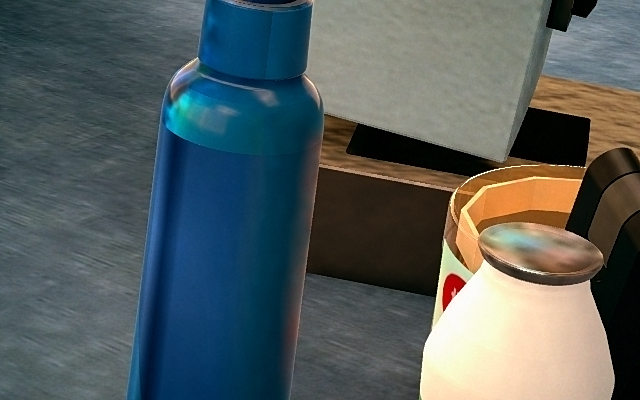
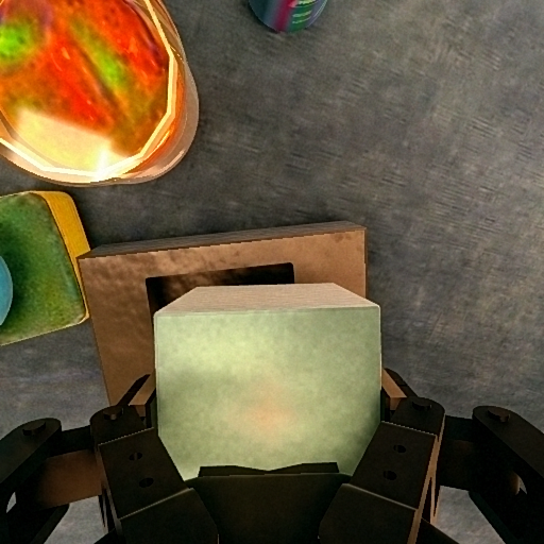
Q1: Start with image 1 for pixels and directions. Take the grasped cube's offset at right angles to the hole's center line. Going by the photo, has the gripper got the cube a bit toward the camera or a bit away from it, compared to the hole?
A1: A bit away from the camera, 6 mm.
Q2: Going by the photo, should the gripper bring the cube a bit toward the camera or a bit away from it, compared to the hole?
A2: A bit toward the camera, 6 mm.
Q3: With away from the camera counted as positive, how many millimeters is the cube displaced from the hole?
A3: 6 mm
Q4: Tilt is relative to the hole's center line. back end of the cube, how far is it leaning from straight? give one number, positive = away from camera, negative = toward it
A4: -12°
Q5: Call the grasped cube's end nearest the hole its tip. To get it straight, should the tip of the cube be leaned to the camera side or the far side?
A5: Lean it 12° to the camera side.
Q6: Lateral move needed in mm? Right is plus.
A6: 19 mm
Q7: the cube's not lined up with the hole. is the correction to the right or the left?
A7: to the right
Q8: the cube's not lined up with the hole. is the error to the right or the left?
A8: to the left
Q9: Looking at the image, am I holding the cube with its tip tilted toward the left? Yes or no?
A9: Yes
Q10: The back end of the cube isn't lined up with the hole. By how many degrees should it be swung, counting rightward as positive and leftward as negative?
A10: -3°
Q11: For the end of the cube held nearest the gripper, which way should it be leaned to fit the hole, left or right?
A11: left
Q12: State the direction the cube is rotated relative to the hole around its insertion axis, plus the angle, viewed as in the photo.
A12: clockwise, 4°
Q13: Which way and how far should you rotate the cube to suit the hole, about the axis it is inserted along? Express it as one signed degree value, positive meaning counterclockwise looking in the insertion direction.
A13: +4°
